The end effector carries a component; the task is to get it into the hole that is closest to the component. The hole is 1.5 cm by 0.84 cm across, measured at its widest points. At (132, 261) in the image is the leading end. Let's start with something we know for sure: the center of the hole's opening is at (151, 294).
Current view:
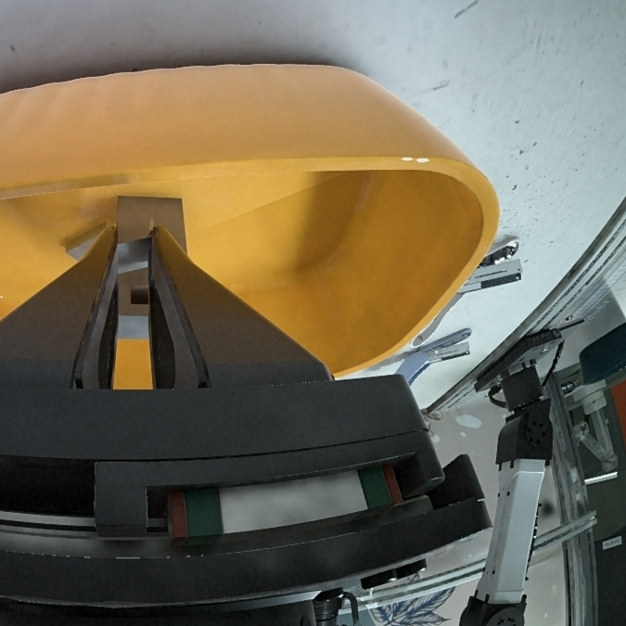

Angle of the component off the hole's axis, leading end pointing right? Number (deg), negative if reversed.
0.0
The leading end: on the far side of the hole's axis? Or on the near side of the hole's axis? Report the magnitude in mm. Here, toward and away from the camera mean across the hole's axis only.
far side, 4 mm
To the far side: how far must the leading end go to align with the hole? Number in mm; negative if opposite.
-4
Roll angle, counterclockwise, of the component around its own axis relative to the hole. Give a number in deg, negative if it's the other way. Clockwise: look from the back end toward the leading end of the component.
14.7
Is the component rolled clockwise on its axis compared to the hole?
no
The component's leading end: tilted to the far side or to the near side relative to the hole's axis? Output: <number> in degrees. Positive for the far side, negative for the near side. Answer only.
15.2
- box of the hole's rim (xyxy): [130, 284, 172, 305]
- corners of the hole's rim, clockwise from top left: (130, 284), (170, 285), (172, 305), (130, 304)
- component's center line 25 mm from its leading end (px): (133, 232)
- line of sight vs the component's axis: 20.0°
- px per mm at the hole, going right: 2.7
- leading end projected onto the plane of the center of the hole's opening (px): (129, 283)
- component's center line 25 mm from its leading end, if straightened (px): (136, 213)
